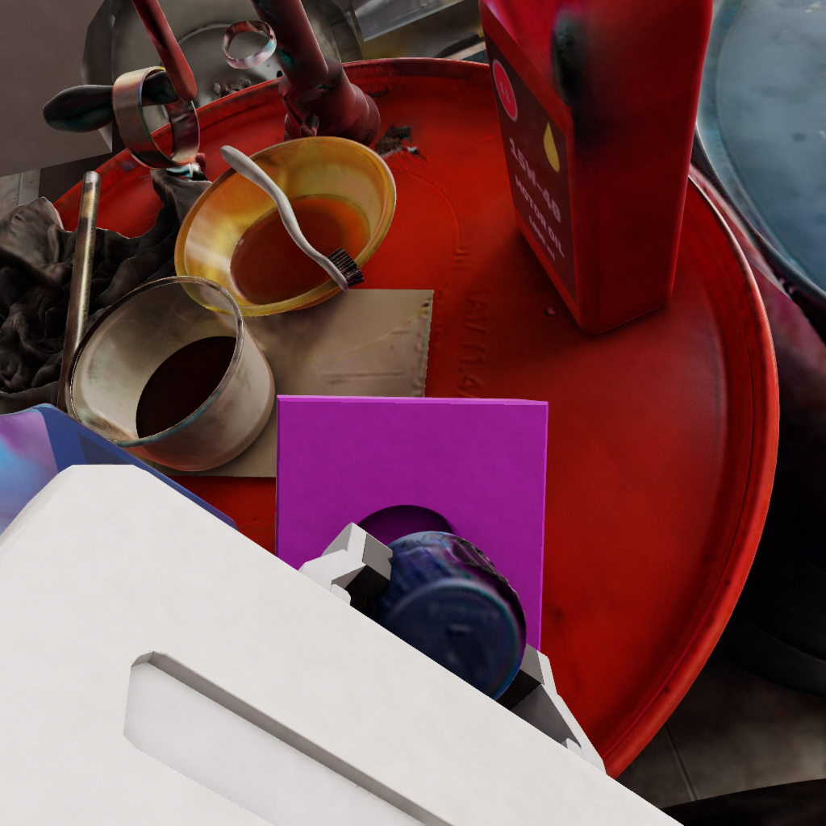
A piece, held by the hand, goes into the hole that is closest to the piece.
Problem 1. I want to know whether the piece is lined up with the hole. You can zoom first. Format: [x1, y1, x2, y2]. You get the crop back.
[290, 430, 560, 700]
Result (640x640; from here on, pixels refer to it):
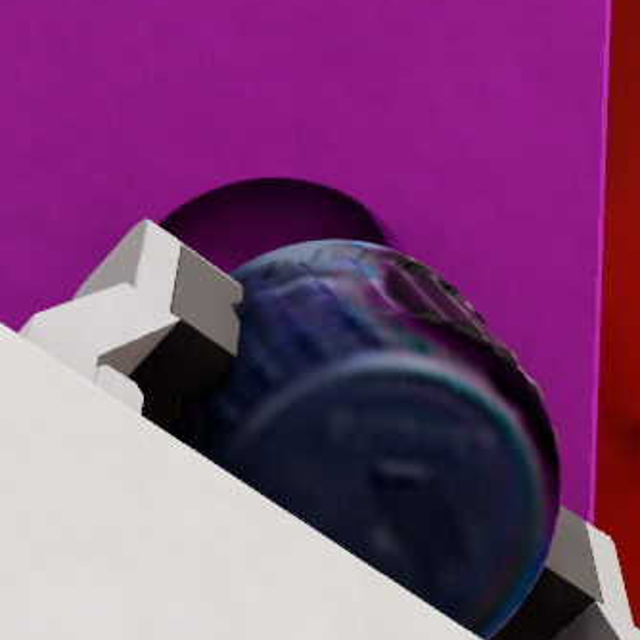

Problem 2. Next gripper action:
It's lined up and straight, so slide it straight in.
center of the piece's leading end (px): x=325, y=423
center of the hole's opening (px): x=268, y=342
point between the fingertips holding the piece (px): x=345, y=408
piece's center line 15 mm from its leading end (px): x=354, y=467
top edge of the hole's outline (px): x=267, y=177
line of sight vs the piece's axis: 24.5°
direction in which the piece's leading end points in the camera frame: [-0.21, -0.07, 0.97]
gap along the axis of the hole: 36.9 mm
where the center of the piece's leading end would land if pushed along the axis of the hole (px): x=269, y=340
